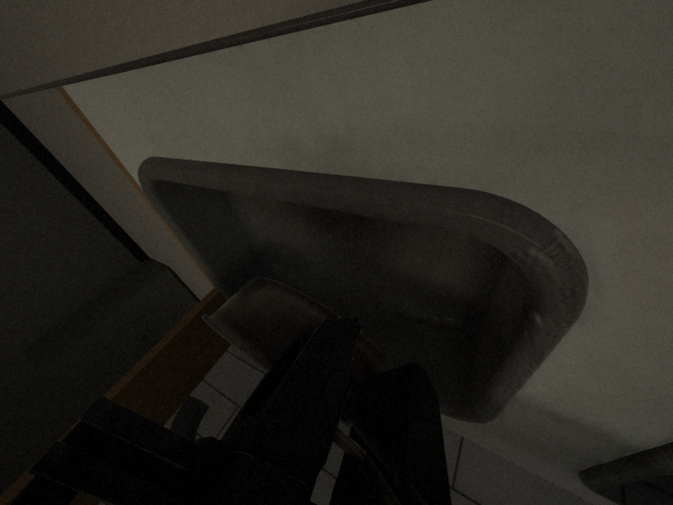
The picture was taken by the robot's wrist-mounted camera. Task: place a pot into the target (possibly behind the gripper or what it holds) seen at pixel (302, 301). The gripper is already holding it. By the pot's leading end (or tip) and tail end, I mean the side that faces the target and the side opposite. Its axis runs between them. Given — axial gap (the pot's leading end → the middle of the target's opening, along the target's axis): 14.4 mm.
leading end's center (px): [321, 321]
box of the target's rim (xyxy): [131, 174, 583, 426]
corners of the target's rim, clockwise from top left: [131, 174], [583, 253], [470, 426], [239, 312]
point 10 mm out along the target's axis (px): [293, 313]
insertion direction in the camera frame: [0.49, -0.66, 0.57]
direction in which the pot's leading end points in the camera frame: [0.52, -0.76, 0.39]
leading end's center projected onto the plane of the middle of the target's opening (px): [335, 301]
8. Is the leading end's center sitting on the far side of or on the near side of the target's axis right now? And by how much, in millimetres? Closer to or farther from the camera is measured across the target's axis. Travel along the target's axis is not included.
near side, 28 mm
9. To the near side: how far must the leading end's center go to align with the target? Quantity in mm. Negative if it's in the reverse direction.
-28
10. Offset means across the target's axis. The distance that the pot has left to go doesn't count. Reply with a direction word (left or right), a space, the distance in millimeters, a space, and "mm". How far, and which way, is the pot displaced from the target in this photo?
right 16 mm
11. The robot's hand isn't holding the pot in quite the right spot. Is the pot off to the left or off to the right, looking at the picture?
It's off to the right.
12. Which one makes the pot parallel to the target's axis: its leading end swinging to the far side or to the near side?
far side
